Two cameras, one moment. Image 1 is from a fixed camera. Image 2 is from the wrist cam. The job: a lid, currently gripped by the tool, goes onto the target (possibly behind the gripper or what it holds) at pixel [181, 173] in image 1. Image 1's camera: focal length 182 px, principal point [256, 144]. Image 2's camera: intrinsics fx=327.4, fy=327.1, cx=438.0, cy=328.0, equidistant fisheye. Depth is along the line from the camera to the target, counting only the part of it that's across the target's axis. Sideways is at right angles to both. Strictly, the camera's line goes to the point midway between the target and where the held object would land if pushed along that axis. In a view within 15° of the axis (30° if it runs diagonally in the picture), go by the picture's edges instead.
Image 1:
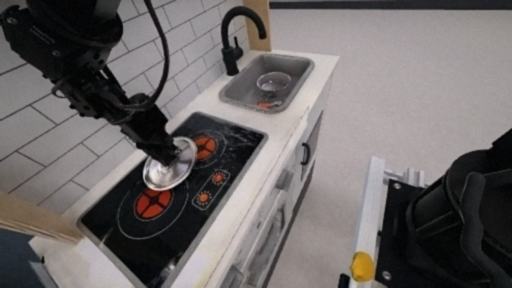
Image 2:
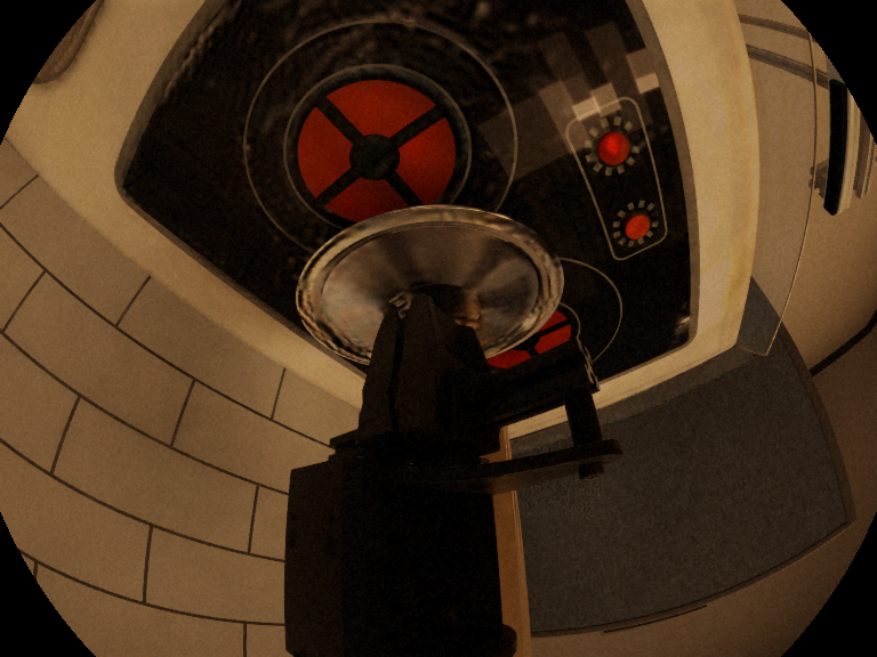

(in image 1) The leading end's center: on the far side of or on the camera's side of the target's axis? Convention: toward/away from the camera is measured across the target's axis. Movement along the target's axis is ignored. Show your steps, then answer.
Image 1: leading end at [171, 162], target at [181, 173]
Image 2: leading end at [432, 307], target at [479, 266]
Let g be the gap along the axis, d the offset away from image 1's camera, and s the offset to the right in image 1
s ≈ -1.2 mm
In image 1 it looks 25.3 mm out along the axis: 0.67 g + 0.74 d = 25.3
In image 2 it looks -20.4 mm across the axis (right is positive): -0.99 d - 0.11 s = -20.4
Solving: g = 14.9 mm, d = 20.7 mm
So: Far side
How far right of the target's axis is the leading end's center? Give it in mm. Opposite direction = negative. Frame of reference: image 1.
-1.2
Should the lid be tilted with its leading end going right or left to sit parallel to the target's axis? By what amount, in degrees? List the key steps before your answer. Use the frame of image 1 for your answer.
Leading end at [171, 162]
10 mm back along its center line: [167, 159]
If it were straight, that would be at [168, 158]
The difference has a component of 1.1 px left
At about 0.66 px/mm, that's 1.1 / 0.66 = 1.7 mm
Its tail end leans asin(1.7 / 10) = 10° that way, so its leading end points right
So: Left, 10°
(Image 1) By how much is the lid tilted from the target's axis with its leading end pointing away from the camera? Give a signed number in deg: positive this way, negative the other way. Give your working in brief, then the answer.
If it were straight, the lid would be seen about 47° from end-on
It's seen about 47° from end-on
Its tail end leans 47 - 47 = 0°
So: 0
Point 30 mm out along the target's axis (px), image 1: [173, 163]
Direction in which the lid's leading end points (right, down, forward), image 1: [0.25, 0.52, 0.81]
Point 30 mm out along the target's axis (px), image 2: [489, 322]
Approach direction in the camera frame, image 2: [-0.03, -0.76, 0.65]
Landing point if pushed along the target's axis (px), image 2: [431, 282]
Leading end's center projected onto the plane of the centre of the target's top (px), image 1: [175, 166]
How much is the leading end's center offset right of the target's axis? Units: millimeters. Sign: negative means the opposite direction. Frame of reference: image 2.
-19.8
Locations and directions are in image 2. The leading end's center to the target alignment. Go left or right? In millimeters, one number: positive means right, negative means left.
+19.8
